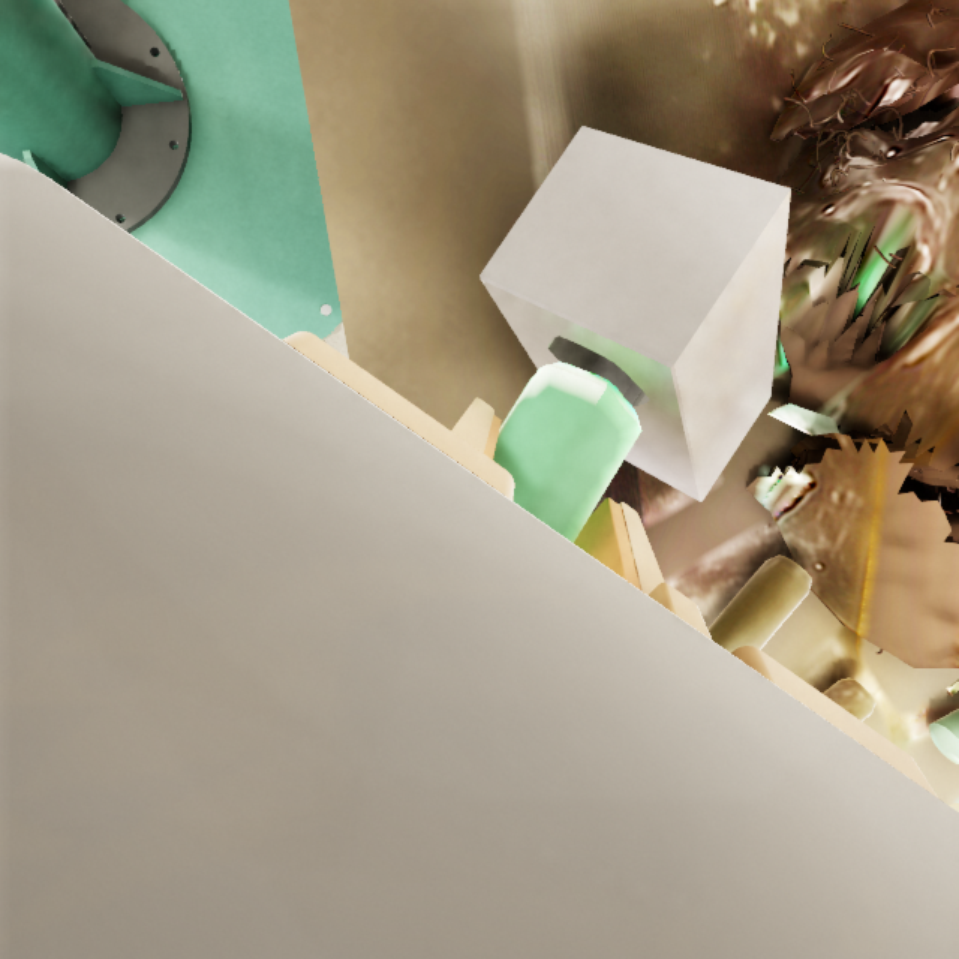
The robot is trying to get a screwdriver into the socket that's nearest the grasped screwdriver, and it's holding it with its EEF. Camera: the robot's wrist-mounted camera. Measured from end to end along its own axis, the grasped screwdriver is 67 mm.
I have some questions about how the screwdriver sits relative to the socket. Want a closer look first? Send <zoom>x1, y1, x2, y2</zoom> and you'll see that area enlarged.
<zoom>490, 280, 770, 560</zoom>
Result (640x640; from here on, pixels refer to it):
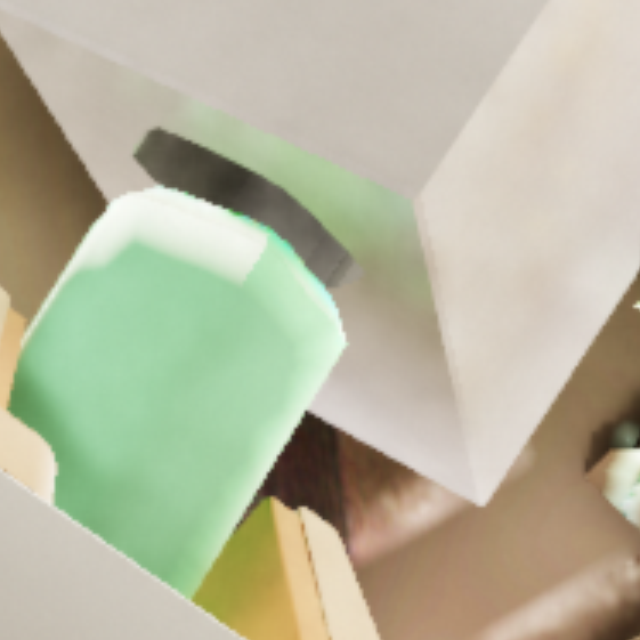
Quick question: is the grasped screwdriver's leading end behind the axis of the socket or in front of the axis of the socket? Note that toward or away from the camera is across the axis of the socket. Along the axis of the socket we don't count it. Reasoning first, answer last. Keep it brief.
Leading end at (232, 256), socket at (244, 212)
Gap along the axis ≈ 6.2 mm
Pushed straight in, it lands at (273, 196)
Its miss has a component of 28.8 px toward the viewer
Scale that way ≈ 3.18 px/mm
Offset = 28.8 / 3.18 = 9.1 mm
Final answer: in front
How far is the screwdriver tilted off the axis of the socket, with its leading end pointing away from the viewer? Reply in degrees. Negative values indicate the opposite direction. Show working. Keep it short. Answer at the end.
If it were straight, the screwdriver would be seen about 76° from end-on
It's seen about 66° from end-on
Its rear end leans 76 - 66 = 10° toward the viewer, so its leading end points away from the viewer
Final answer: 10
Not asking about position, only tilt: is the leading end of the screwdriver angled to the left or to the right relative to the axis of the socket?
left
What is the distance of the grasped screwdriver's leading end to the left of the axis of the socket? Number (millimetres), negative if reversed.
-1.4
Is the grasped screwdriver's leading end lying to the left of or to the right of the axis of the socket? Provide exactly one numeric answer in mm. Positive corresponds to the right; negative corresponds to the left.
1.4
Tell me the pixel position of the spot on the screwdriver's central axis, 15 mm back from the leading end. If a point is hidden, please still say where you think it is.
(143, 399)
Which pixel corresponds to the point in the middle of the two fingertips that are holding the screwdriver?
(110, 461)
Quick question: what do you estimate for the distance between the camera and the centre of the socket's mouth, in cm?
14.4 cm
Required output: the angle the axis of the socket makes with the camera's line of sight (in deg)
75
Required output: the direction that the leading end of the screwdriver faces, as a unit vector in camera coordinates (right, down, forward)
[0.53, -0.82, 0.23]
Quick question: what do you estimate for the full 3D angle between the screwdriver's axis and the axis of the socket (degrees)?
11
